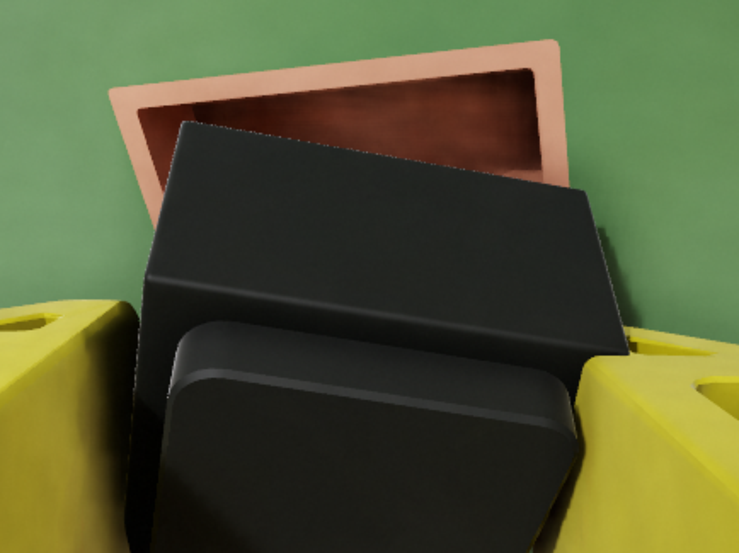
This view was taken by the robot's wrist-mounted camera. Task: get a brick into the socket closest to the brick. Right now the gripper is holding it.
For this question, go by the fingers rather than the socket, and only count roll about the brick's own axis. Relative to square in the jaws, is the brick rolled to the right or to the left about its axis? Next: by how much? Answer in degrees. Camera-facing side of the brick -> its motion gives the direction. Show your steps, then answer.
Across its leading end, its midline runs from [164, 282] to [526, 340]
Square in the fingers, that would run from [165, 310] to [533, 314]
So it's rolled about 11° to the right
Final answer: 11° right
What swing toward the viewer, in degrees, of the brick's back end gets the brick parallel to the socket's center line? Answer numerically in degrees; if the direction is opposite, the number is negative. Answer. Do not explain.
0
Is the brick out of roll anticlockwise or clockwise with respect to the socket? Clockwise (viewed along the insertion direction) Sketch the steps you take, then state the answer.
Across its leading end, its midline runs from [164, 282] to [526, 340]
Matched to the socket, that would run from [173, 338] to [534, 284]
So it's rolled about 23° clockwise
Final answer: clockwise
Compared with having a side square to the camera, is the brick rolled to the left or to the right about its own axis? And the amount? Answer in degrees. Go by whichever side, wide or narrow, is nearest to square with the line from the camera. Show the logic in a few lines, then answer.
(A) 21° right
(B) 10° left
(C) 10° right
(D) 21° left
Across its leading end, its midline runs from [164, 282] to [526, 340]
Square to the camera, that would run from [165, 309] to [533, 315]
So it's rolled about 10° to the right
Final answer: C
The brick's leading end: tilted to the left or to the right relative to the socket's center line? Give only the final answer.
left
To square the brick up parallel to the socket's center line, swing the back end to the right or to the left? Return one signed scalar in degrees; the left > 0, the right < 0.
11
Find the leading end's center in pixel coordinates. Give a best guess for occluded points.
[348, 312]
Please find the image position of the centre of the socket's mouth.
[360, 263]
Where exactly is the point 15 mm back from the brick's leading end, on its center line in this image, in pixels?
[346, 439]
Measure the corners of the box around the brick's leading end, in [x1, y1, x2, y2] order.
[151, 118, 588, 460]
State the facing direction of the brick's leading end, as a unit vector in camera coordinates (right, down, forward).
[0.03, -0.68, 0.73]
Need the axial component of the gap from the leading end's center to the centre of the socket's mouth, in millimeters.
7.4
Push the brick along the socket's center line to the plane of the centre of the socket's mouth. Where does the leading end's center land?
[365, 264]
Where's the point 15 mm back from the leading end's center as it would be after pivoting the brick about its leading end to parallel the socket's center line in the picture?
[308, 428]
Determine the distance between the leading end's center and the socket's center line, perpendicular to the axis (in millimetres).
0.4
